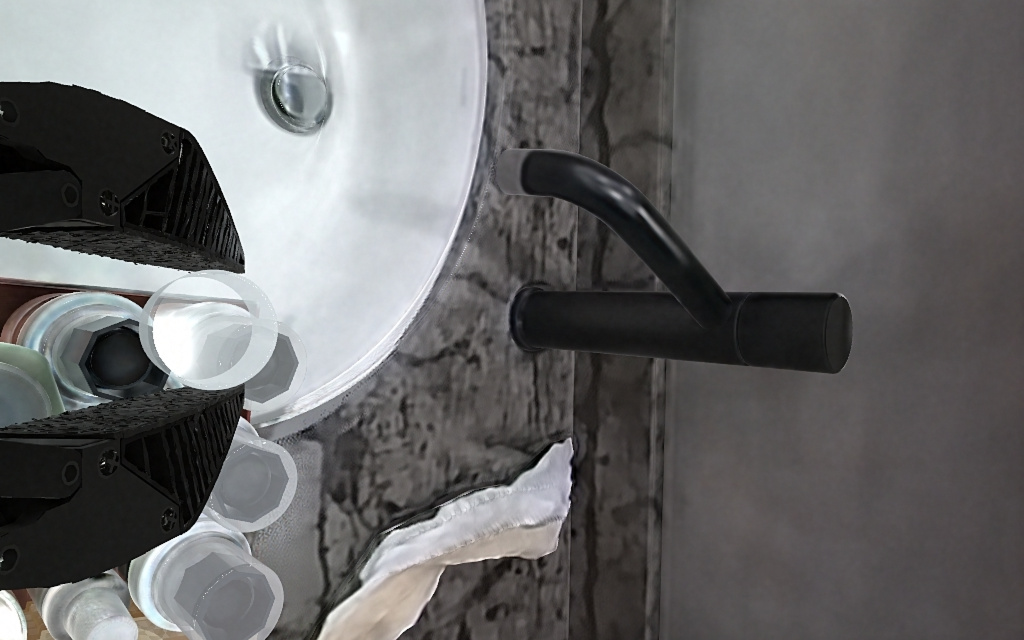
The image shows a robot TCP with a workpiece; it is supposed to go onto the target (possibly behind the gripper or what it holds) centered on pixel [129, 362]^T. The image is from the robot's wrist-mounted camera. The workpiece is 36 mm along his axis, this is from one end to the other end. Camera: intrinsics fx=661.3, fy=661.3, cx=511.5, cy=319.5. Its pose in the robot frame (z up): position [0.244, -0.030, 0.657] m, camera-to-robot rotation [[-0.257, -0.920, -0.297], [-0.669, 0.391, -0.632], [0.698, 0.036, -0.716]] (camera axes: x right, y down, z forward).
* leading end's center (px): [197, 328]
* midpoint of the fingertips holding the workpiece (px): [230, 328]
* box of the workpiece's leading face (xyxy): [139, 277, 251, 379]
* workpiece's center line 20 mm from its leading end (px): [207, 329]
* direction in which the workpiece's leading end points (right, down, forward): [-0.54, 0.00, 0.84]
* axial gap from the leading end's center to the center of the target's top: 11.3 mm
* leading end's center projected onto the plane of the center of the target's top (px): [184, 326]
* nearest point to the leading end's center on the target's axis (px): [140, 365]
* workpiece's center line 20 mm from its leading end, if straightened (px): [223, 331]
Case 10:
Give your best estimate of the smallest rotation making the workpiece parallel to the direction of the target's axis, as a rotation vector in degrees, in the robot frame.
[10, -6, 0]
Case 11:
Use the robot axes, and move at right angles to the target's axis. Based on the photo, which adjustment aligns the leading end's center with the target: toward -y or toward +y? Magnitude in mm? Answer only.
18.4 mm +y
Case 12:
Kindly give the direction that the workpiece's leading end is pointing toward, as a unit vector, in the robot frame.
[-0.11, -0.18, -0.98]
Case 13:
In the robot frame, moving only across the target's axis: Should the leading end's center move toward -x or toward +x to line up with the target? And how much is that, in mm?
3.6 mm -x
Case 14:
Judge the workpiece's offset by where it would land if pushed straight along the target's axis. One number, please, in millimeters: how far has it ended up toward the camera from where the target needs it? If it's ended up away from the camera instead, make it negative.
-12.7 mm
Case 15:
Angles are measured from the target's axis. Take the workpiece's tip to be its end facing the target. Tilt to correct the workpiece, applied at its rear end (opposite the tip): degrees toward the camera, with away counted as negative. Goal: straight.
-12°
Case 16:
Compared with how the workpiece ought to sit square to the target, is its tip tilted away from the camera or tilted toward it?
Away from the camera
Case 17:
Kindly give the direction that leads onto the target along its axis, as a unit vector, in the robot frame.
[0.00, 0.00, -1.00]
